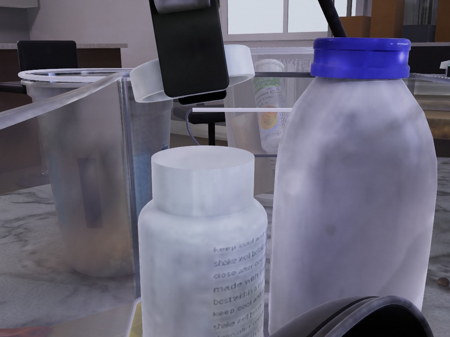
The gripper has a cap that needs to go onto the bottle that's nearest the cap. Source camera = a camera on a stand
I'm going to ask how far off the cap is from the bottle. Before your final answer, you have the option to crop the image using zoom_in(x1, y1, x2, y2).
zoom_in(100, 40, 280, 220)
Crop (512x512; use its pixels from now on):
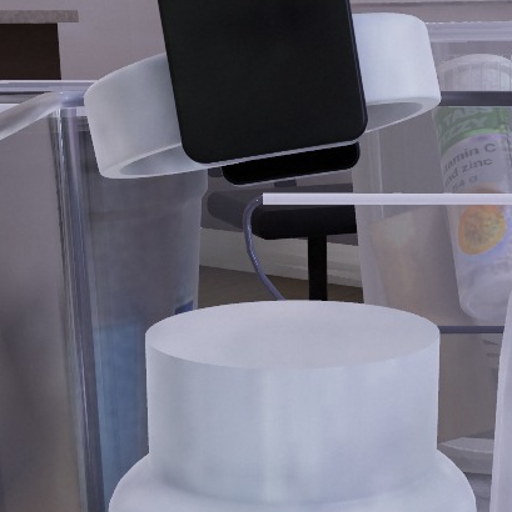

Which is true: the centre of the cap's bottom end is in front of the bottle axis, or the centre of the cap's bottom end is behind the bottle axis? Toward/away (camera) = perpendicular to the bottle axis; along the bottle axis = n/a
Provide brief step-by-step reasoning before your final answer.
Bottom at [272, 140], bottle at [293, 329]
Gap along the axis ≈ 25.9 mm
Pushed straight on, it lands at [277, 327]
Its miss has a component of 2.5 px away from the viewer
Scale that way ≈ 1.65 px/mm
Offset = 2.5 / 1.65 = 1.5 mm
Answer: behind

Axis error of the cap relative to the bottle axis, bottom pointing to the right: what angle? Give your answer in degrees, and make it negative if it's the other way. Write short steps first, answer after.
Bottom at [272, 140]
10 mm back along its center line: [255, 67]
If it were straight, that would be at [270, 64]
The difference has a component of 14.6 px to the left
At about 7.51 px/mm, that's 14.6 / 7.51 = 1.9 mm
Its rear end leans asin(1.9 / 10) = 11° that way, so its bottom points to the right
Answer: 11

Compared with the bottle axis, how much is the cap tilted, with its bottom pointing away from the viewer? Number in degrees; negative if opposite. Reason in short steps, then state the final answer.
If it were straight, the cap would be seen about 85° from end-on
It's seen about 96° from end-on
Its rear end leans 96 - 85 = 11° away from the viewer, so its bottom points toward the viewer
Answer: -11
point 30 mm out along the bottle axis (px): [288, 110]
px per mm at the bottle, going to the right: 7.2
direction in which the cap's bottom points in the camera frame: [0.21, 0.97, 0.08]
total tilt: 15°
